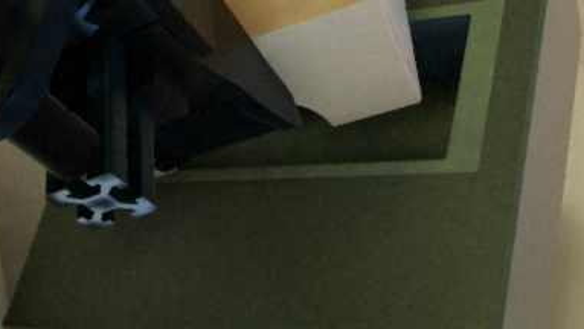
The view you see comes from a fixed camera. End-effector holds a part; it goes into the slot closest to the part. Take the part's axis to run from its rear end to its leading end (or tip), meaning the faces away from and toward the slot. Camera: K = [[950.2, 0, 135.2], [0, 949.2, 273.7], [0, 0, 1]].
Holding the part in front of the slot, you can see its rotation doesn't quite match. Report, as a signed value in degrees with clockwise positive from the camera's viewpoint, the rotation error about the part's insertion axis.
-16 degrees
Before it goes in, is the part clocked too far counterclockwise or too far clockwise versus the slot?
counterclockwise
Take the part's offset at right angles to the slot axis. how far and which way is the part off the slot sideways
5.0 mm left
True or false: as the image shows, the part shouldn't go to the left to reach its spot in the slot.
True
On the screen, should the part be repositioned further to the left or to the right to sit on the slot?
It should be repositioned further to the right.
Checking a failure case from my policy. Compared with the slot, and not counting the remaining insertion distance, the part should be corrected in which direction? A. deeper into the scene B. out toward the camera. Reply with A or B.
B
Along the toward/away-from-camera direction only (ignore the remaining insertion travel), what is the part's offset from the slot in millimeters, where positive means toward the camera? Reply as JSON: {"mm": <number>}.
{"mm": -5.1}
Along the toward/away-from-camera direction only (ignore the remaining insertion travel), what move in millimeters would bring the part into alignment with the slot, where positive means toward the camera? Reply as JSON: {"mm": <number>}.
{"mm": 5.1}
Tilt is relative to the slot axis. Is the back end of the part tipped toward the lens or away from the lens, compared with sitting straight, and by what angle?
Toward the lens, 7°
